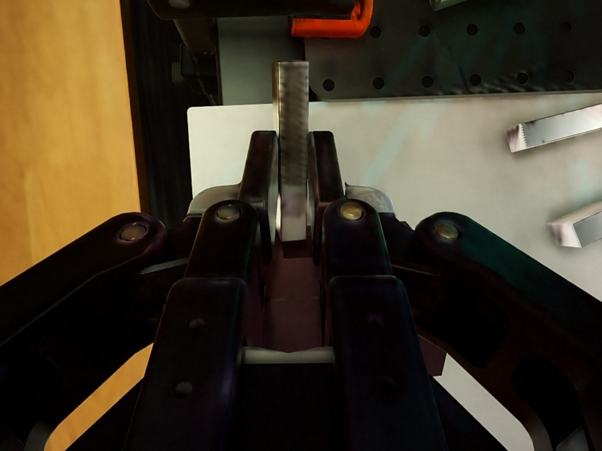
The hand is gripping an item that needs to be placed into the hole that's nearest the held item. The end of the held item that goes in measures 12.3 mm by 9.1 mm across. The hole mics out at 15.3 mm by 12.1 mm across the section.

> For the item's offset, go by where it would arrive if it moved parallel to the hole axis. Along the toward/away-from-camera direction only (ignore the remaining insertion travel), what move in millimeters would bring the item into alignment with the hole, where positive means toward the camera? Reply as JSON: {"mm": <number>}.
{"mm": 6.1}
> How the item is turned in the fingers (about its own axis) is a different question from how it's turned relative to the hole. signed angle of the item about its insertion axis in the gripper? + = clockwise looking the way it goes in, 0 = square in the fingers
-11°
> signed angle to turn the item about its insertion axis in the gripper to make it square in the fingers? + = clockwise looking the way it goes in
+11°
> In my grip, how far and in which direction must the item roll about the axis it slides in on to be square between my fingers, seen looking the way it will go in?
11° clockwise
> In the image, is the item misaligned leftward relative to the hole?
Yes
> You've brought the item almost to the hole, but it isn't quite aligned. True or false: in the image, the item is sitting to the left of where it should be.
True
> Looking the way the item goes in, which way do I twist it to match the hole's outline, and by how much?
Clockwise, 5°
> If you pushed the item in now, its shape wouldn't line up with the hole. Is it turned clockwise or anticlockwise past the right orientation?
It's turned anticlockwise past it.
